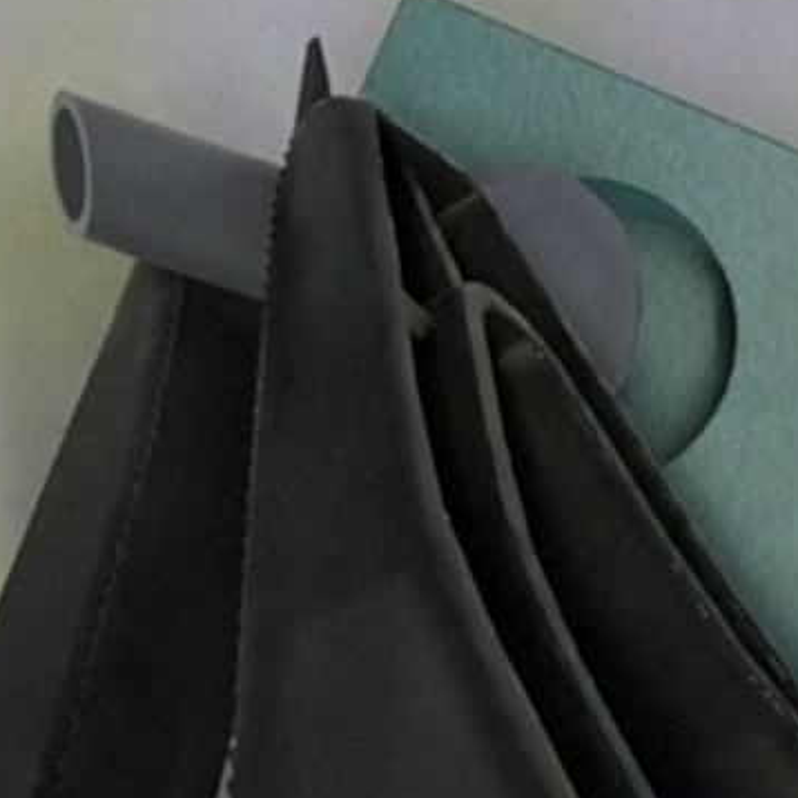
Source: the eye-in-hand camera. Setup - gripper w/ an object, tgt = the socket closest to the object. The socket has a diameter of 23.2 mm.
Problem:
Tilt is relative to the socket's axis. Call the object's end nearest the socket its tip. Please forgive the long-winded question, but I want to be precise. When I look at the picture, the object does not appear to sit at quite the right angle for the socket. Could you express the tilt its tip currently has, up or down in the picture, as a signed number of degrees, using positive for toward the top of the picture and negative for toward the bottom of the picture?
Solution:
-6°
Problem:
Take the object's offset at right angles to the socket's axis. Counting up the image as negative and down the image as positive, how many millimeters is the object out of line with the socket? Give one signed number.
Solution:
-1 mm
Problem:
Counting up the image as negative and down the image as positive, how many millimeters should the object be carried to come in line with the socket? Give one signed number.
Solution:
+1 mm
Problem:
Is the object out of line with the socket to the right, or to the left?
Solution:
left
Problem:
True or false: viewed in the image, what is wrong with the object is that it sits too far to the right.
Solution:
False
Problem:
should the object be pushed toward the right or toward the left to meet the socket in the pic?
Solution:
toward the right
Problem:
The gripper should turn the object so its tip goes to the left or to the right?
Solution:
So the tip goes to the left.
